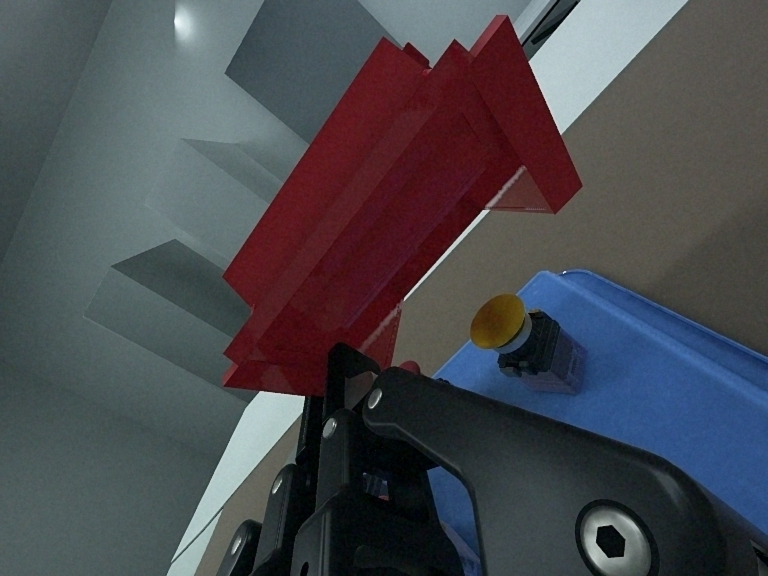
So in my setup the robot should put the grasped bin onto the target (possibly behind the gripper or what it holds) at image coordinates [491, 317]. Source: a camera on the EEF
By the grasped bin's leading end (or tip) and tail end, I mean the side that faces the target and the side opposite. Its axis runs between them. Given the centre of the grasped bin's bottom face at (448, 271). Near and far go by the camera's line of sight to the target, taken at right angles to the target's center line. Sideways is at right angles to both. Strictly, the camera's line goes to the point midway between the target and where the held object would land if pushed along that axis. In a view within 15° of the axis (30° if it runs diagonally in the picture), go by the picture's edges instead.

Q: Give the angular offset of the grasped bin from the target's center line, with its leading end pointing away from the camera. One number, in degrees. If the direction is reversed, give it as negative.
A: -12.3
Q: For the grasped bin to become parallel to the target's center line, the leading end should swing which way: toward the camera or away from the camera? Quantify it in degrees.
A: 12.3° away
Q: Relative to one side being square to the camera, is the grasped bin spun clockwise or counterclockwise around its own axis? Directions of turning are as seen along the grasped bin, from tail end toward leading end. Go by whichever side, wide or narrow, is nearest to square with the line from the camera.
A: Clockwise
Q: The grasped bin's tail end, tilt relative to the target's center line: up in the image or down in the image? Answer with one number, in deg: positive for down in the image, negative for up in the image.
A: -1.1
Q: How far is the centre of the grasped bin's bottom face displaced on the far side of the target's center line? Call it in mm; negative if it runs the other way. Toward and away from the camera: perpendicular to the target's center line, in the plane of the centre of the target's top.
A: -0.1
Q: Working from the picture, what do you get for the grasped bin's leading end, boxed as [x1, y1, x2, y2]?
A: [369, 185, 584, 405]
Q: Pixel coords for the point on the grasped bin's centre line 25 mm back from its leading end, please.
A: (415, 243)
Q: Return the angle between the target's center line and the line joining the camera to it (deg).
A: 56.0
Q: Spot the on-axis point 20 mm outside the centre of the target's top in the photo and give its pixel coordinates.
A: (469, 299)
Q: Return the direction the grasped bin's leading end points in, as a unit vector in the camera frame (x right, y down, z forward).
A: [0.77, 0.64, 0.07]
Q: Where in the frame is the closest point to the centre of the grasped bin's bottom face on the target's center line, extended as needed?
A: (442, 277)
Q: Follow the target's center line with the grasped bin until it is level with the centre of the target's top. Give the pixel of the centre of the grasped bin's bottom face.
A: (496, 311)
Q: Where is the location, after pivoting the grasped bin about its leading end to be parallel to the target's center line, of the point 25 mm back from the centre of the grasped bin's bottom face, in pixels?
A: (416, 245)
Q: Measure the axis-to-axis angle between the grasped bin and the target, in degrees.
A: 12.4
